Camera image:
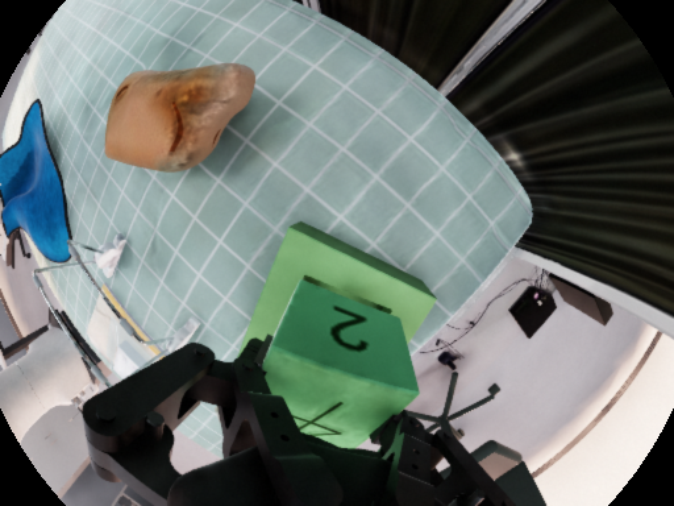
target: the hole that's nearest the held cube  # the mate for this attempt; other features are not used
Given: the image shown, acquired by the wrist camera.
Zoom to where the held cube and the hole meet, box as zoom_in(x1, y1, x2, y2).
zoom_in(170, 190, 480, 500)
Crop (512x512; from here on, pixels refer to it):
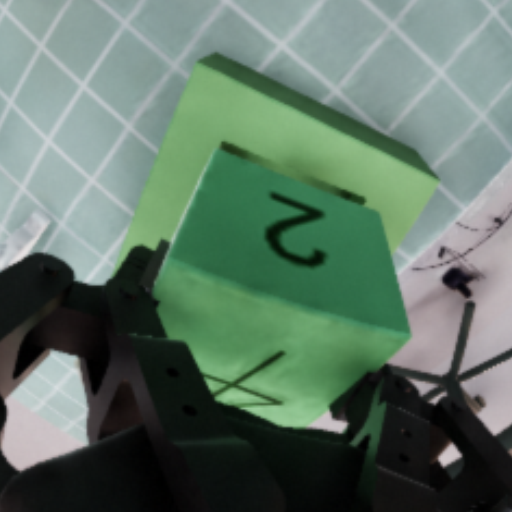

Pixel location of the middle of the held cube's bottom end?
(260, 247)

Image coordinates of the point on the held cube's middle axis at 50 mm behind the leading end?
(246, 343)

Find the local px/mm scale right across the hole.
2.0

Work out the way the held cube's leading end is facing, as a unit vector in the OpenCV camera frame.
[0.06, -0.33, 0.94]

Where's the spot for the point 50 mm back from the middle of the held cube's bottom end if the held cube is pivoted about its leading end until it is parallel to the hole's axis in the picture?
(246, 330)

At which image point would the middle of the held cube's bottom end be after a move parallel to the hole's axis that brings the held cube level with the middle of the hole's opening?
(266, 211)

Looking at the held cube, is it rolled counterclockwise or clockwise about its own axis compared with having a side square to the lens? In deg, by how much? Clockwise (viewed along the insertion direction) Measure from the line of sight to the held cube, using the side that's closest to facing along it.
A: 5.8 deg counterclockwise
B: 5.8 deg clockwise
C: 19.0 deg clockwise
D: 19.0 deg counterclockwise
C

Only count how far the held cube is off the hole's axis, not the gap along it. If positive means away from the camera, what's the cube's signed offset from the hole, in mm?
-13.5 mm

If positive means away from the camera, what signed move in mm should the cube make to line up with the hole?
+13.5 mm

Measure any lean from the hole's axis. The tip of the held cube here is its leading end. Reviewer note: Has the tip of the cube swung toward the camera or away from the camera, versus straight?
The tip has swung 6.9° toward the camera.
